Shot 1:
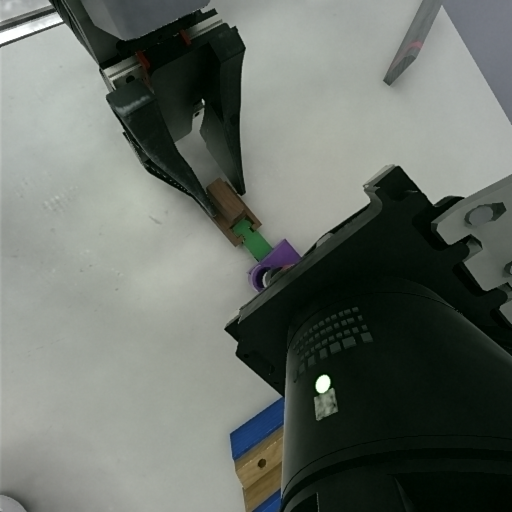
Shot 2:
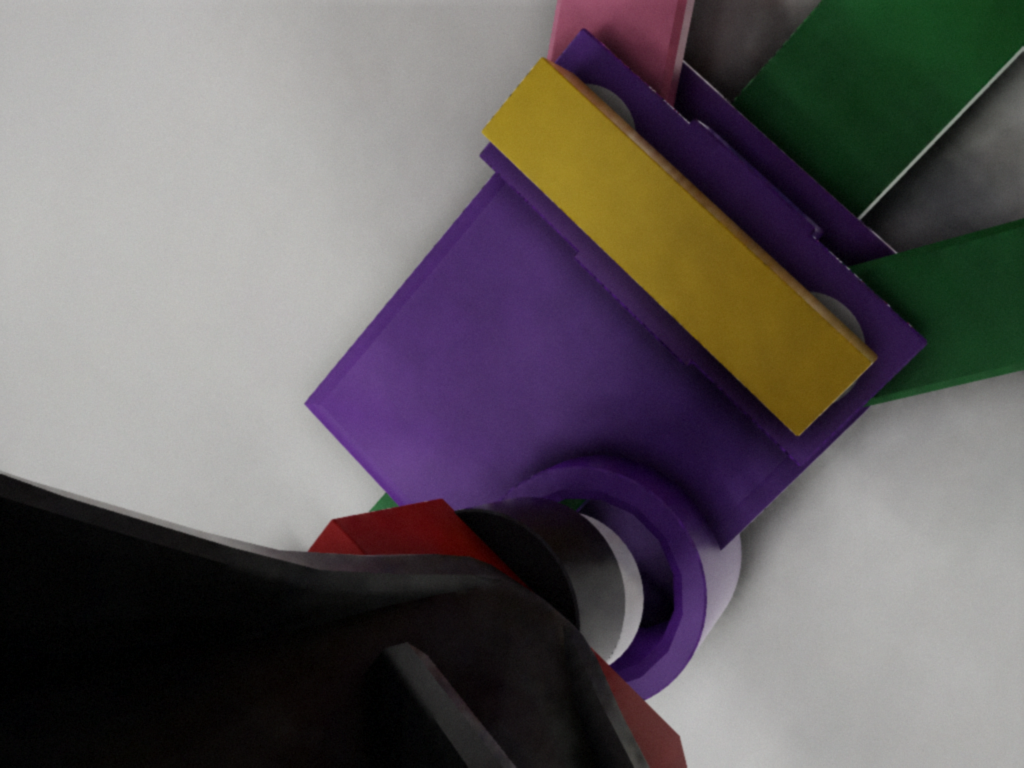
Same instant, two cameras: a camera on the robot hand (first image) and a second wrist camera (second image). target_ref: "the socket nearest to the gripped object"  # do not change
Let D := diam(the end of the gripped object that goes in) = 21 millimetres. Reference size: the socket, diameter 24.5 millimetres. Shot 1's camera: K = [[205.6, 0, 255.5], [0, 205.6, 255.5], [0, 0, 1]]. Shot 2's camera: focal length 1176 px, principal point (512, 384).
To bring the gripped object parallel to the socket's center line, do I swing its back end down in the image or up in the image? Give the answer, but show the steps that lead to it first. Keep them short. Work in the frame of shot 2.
Leading end at (570, 590)
10 mm back along its center line: (540, 603)
If it were straight, that would be at (545, 611)
The difference has a component of 6.7 px up in the image
At about 8.07 px/mm, that's 6.7 / 8.07 = 0.8 mm
Its back end leans asin(0.8 / 10) = 5° that way, so its leading end points down in the image
So: Down
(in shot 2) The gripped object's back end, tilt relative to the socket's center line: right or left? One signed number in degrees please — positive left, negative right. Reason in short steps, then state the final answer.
Leading end at (570, 590)
10 mm back along its center line: (540, 603)
If it were straight, that would be at (545, 611)
The difference has a component of 4.6 px left
At about 7.84 px/mm, that's 4.6 / 7.84 = 0.6 mm
Its back end leans asin(0.6 / 10) = 3° that way, so its leading end points right
So: 3
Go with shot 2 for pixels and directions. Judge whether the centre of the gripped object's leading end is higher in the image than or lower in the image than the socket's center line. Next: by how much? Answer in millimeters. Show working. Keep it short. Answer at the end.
Leading end at (570, 590), socket at (583, 589)
Gap along the axis ≈ 8.9 mm
Pushed straight in, it lands at (590, 574)
Its miss has a component of 15.8 px up in the image
Scale that way ≈ 7.18 px/mm
Offset = 15.8 / 7.18 = 2.2 mm
So: 2.2 mm higher
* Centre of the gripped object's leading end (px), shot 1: (271, 280)
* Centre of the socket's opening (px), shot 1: (267, 279)
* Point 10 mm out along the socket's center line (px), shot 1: (269, 279)
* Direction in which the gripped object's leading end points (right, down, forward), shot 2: [0.40, 0.00, 0.92]
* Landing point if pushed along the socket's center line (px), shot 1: (268, 280)
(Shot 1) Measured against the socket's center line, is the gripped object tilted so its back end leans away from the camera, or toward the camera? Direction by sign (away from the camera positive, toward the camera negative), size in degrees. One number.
4
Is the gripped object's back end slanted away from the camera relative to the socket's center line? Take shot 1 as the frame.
Yes
